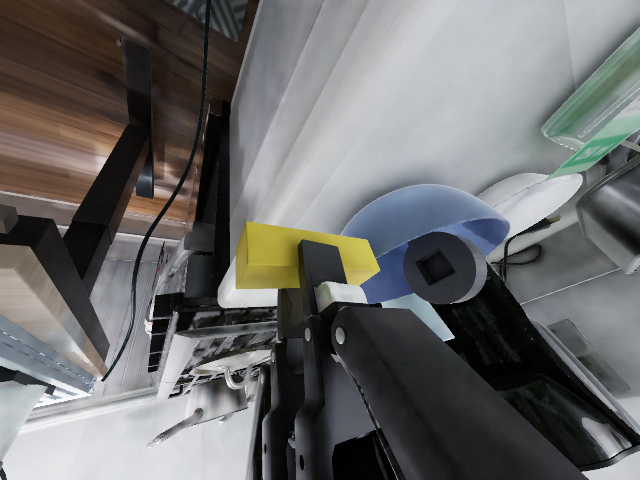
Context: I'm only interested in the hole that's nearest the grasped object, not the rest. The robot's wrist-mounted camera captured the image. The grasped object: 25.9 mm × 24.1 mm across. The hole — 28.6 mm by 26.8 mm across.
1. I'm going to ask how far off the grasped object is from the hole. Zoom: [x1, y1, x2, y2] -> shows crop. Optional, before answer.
[190, 140, 500, 450]
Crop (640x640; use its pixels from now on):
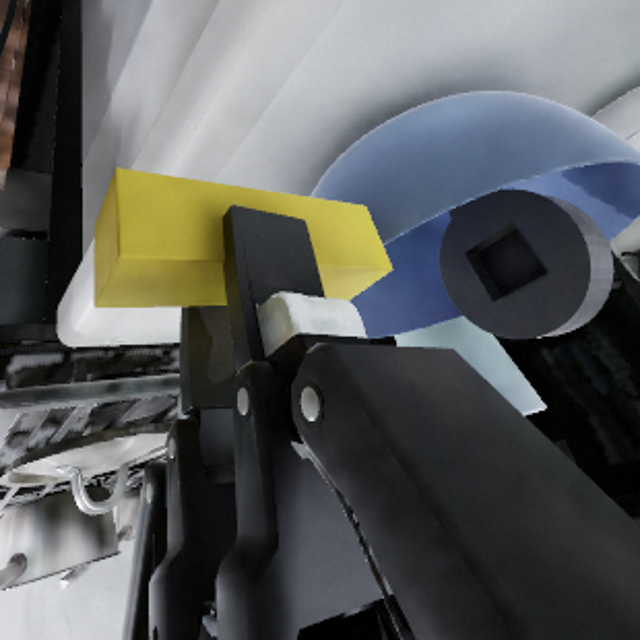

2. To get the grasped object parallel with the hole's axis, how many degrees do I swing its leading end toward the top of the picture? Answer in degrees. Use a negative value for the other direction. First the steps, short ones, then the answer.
Leading end at (354, 255)
50 mm back along its center line: (220, 246)
If it were straight, that would be at (219, 249)
The difference has a component of 2.9 px toward the top of the picture
At about 3.65 px/mm, that's 2.9 / 3.65 = 0.8 mm
Its rear end leans asin(0.8 / 50) = 1° that way, so its leading end points toward the bottom of the picture
Answer: 1

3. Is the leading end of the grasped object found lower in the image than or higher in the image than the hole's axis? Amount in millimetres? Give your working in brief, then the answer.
Leading end at (354, 255), hole at (502, 262)
Gap along the axis ≈ 96.2 mm
Pushed straight in, it lands at (510, 262)
Its miss has a component of 0.4 px toward the bottom of the picture
Scale that way ≈ 2.18 px/mm
Offset = 0.4 / 2.18 = 0.2 mm
Answer: lower, 0.2 mm

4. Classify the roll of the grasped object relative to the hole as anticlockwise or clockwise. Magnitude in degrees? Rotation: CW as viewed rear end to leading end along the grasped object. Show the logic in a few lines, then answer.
Across its leading end, its midline runs from (343, 225) to (367, 288)
Matched to the hole, that would run from (342, 226) to (367, 288)
So it's rolled about 1° clockwise
Answer: clockwise, 1°

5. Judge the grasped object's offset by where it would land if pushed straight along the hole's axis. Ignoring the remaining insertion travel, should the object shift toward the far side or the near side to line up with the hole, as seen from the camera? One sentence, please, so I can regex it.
It should shift toward the far side.

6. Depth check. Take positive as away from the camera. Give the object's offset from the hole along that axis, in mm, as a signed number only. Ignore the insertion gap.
-3.7

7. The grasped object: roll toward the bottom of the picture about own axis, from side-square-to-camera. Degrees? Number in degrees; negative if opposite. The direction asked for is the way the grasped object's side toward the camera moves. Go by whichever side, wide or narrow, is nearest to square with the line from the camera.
-32
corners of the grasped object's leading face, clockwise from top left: (322, 244), (366, 204), (394, 269), (343, 305)
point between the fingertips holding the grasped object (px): (238, 251)
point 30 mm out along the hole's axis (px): (463, 260)
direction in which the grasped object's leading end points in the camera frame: [0.85, 0.11, 0.52]
